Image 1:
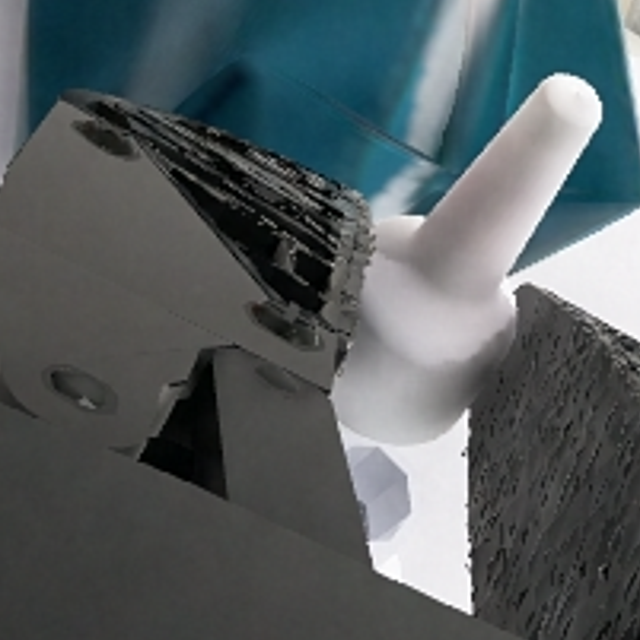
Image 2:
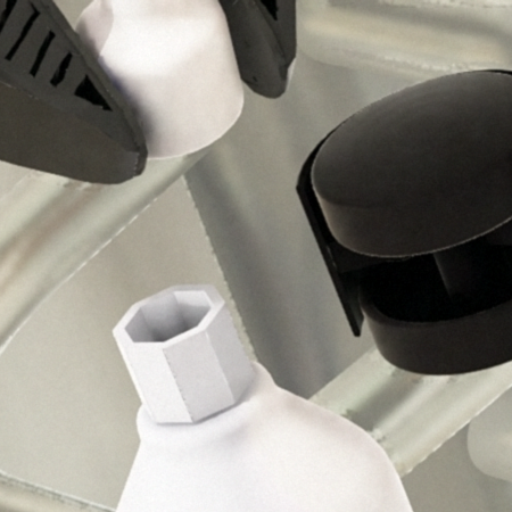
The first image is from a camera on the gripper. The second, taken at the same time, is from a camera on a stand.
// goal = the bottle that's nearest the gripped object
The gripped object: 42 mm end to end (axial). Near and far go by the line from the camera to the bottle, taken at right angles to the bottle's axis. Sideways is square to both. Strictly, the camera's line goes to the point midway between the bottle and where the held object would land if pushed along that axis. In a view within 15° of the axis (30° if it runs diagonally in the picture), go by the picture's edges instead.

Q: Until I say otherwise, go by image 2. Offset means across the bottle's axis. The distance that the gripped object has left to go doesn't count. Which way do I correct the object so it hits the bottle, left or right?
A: left
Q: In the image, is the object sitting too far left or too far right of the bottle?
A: Right
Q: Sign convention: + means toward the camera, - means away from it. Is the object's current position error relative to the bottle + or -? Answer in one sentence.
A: The error is -.
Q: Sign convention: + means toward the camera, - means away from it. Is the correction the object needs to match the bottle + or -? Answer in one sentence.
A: The correction is +.
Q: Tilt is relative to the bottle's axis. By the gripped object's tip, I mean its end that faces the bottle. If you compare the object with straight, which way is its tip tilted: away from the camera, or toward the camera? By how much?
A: Away from the camera, 10 degrees
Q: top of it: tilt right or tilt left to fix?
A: left
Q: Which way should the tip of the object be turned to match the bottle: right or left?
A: Right
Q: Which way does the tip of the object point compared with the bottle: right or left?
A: Left
